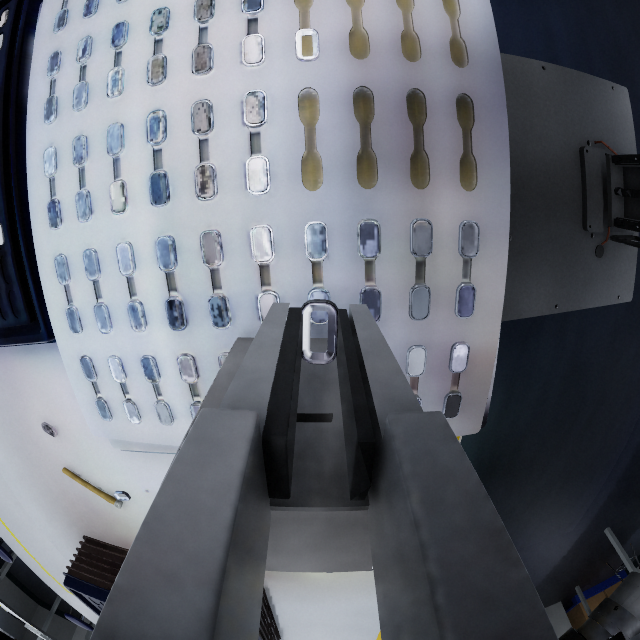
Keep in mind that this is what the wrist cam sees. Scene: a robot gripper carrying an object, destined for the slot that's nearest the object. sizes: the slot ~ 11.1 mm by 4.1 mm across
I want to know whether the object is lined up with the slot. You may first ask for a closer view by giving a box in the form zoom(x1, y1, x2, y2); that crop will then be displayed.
zoom(220, 270, 410, 460)
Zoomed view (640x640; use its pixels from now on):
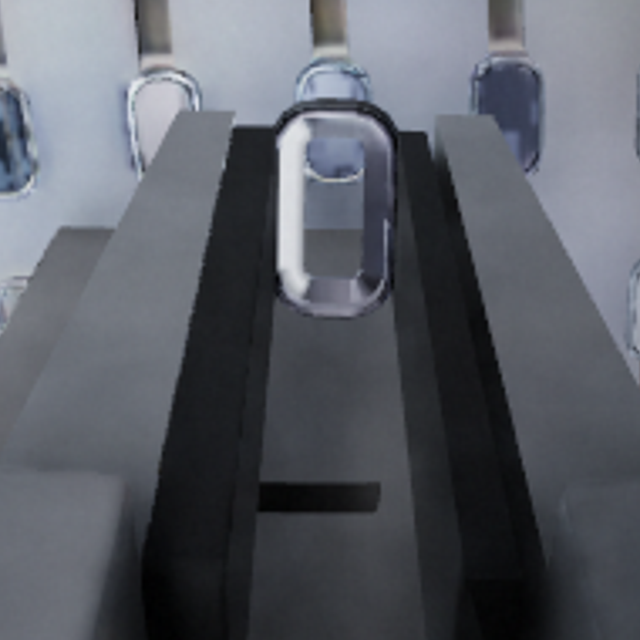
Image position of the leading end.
(331, 317)
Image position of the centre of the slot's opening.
(311, 497)
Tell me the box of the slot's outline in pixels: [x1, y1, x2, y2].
[242, 482, 380, 513]
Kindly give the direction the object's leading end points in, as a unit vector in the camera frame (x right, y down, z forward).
[-0.02, 0.98, 0.19]
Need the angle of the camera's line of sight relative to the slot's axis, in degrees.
53°
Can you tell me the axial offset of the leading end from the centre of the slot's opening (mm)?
16.4 mm
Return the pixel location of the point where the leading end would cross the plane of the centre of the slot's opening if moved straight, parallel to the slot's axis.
(331, 498)
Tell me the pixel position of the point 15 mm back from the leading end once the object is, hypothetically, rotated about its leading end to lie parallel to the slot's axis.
(331, 119)
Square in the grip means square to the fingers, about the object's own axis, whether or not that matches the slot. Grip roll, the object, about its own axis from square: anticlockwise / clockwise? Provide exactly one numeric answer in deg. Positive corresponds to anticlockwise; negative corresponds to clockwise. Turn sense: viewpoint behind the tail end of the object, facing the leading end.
-1
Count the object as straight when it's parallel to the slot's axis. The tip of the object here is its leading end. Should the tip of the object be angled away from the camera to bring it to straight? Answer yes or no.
yes
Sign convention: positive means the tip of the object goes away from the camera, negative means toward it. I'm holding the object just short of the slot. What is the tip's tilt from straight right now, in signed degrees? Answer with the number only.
-9
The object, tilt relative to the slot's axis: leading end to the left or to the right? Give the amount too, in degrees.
left, 1°
